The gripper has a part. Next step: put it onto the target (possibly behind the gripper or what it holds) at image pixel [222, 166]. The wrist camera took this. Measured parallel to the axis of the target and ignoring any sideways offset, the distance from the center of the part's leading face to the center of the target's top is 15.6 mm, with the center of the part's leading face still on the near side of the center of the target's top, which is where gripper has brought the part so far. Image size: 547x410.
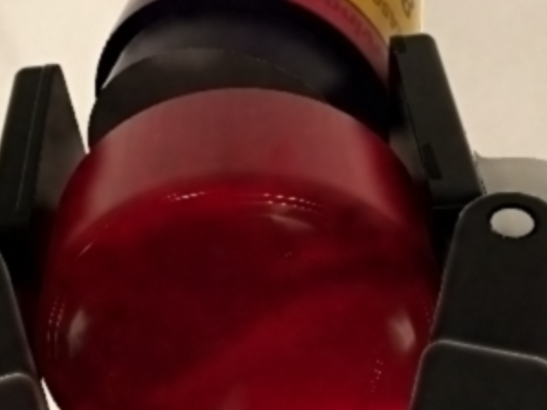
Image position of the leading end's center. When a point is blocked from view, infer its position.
(240, 250)

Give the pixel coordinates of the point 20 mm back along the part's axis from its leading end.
(243, 352)

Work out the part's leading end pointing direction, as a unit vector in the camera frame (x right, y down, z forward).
[-0.01, -0.50, 0.86]

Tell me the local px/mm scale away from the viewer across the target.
4.9

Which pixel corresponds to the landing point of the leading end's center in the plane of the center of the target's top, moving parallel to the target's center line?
(264, 175)

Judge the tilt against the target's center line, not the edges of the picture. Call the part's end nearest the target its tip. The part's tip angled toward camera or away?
away

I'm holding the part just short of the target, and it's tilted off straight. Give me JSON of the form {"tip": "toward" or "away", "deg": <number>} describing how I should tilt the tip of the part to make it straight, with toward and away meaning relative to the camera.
{"tip": "toward", "deg": 13}
